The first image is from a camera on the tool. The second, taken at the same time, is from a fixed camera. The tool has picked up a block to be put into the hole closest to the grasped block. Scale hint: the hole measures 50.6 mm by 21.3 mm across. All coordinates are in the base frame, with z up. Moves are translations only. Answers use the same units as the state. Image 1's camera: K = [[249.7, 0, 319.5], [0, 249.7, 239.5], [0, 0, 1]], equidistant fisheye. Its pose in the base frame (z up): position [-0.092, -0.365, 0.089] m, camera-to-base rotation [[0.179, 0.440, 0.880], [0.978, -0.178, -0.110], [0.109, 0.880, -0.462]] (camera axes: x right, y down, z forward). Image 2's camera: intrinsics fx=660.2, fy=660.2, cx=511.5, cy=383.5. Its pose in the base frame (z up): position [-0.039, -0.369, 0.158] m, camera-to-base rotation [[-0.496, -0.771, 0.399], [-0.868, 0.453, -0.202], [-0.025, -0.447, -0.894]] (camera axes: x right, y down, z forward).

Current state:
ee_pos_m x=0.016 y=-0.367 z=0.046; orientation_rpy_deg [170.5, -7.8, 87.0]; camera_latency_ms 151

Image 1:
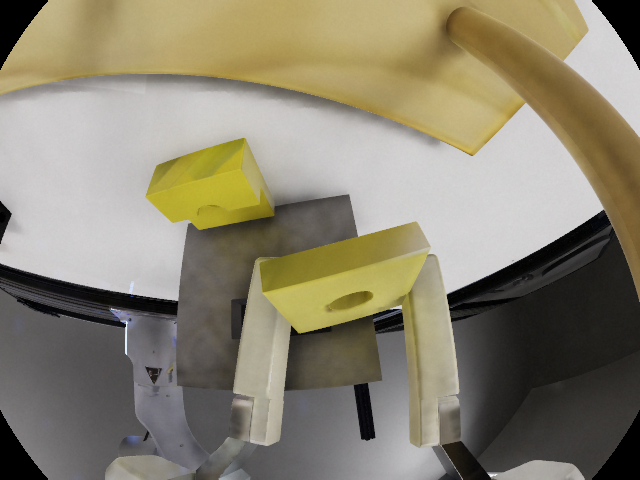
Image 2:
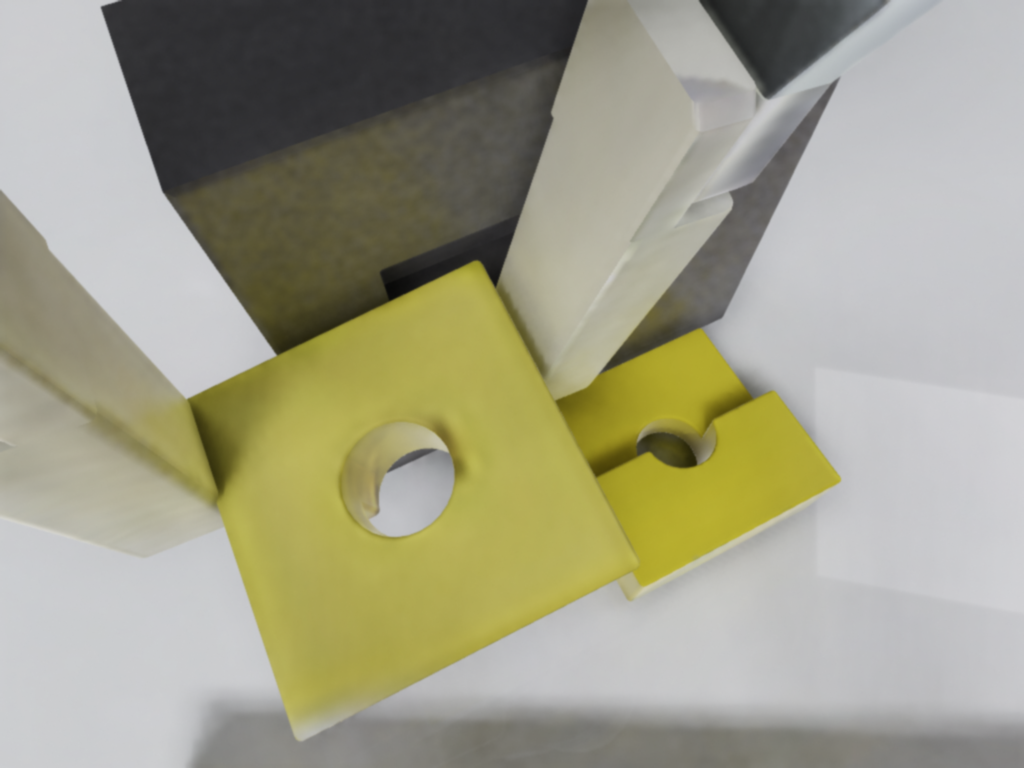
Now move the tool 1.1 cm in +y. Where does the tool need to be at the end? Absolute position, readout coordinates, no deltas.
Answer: x=0.016 y=-0.356 z=0.046
